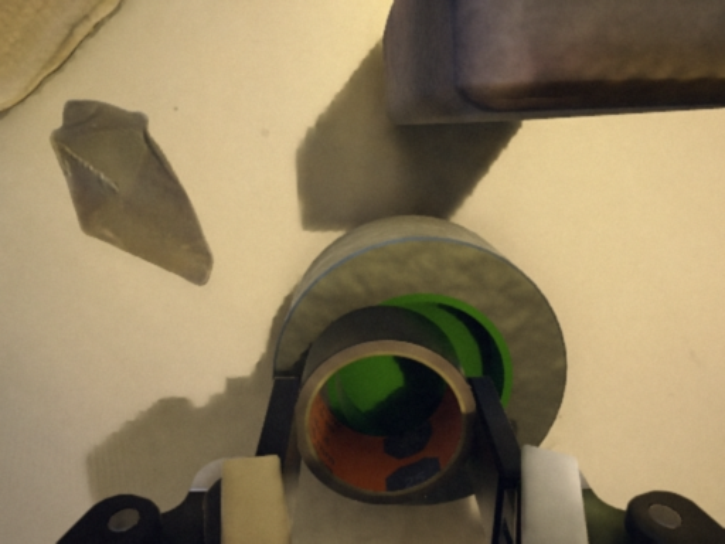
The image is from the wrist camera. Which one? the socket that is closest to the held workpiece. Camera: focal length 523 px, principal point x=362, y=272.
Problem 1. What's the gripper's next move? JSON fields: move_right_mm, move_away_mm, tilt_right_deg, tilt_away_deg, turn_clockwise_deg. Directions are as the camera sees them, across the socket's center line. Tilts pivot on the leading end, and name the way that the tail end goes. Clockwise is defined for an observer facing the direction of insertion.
{"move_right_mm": 10.9, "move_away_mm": 4.7, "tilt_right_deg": 1, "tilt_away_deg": 0, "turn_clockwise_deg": 0}

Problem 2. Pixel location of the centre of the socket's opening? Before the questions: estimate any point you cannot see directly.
x=420, y=382

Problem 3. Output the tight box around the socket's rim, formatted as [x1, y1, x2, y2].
[336, 302, 504, 455]

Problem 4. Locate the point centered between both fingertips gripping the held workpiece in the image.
x=382, y=403

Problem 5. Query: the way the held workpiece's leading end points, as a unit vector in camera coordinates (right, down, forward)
[0.00, -0.26, 0.96]

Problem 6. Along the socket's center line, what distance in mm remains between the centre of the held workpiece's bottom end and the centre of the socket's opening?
3 mm

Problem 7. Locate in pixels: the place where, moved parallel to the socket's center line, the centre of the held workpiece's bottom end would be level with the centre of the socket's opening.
x=381, y=374

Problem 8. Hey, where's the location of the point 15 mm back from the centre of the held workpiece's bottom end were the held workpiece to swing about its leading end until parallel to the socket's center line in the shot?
x=385, y=405

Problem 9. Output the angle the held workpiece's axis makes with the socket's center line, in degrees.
1
